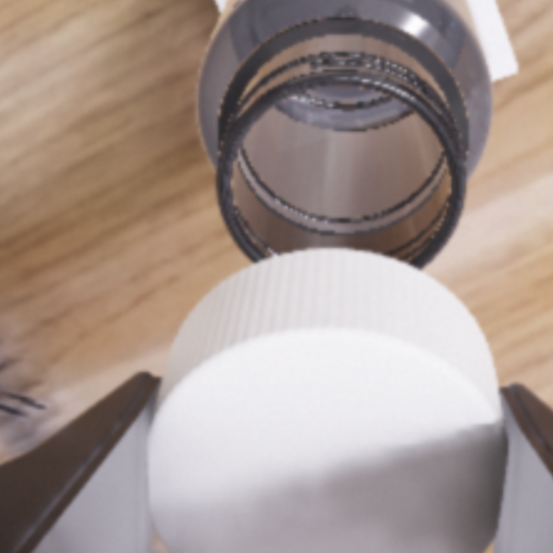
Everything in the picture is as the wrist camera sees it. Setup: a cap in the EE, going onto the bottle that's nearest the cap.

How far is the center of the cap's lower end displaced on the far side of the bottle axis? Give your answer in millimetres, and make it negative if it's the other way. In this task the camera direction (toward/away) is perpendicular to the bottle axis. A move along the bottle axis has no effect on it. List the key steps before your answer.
Leading end at [329, 396], bottle at [340, 191]
Gap along the axis ≈ 29.4 mm
Pushed straight on, it lands at [336, 268]
Its miss has a component of 77.2 px away from the camera
Scale that way ≈ 6.61 px/mm
Offset = 77.2 / 6.61 = 11.7 mm
Answer: 11.7

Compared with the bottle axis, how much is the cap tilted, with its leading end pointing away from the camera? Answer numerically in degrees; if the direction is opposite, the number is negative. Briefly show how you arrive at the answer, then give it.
If it were straight, the cap would be seen about 36° from end-on
It's seen about 32° from end-on
Its back end leans 36 - 32 = 4° toward the camera, so its leading end points away from the camera
Answer: 4

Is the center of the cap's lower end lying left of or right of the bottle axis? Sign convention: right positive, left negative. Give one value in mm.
0.0
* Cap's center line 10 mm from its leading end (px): [327, 445]
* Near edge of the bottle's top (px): [345, 71]
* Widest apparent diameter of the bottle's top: 252 px
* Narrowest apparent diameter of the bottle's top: 226 px
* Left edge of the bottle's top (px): [213, 185]
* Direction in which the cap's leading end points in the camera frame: [0.10, -0.20, 0.97]
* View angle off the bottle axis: 26 degrees
